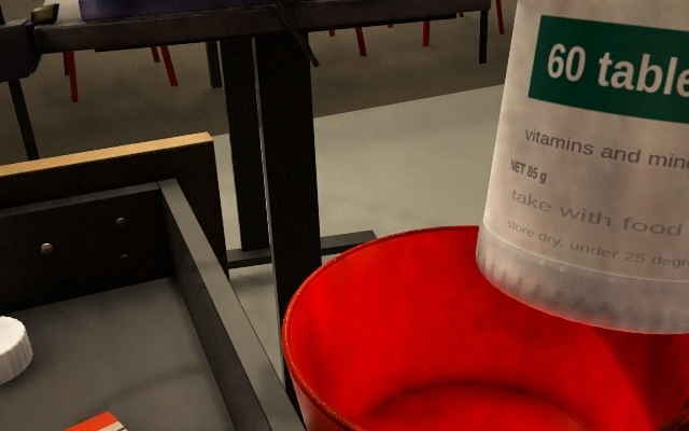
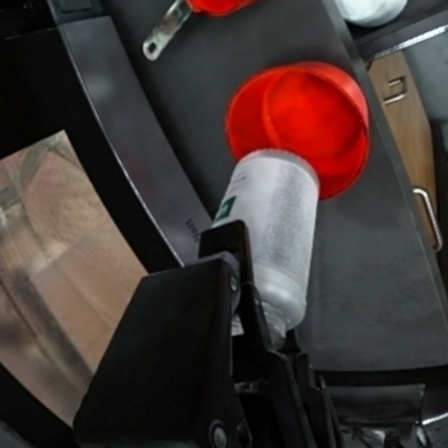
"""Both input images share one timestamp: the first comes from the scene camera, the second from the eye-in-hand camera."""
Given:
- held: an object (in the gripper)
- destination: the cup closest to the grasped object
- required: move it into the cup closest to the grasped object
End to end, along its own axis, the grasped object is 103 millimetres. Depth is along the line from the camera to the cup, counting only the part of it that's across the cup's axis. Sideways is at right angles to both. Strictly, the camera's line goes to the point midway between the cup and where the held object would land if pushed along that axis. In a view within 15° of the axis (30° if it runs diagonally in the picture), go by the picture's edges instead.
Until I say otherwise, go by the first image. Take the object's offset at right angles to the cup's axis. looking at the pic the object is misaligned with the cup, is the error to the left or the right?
to the right
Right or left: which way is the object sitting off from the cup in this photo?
right
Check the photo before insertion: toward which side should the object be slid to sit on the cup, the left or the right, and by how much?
The left, 23 mm
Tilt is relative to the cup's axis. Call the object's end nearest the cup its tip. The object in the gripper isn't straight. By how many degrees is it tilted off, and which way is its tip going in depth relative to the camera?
13°, tip toward the camera
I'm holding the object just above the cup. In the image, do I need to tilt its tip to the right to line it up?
Yes
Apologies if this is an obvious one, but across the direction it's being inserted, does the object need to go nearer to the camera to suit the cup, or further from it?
further
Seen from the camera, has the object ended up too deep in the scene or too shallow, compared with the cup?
Too shallow
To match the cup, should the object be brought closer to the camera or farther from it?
Farther
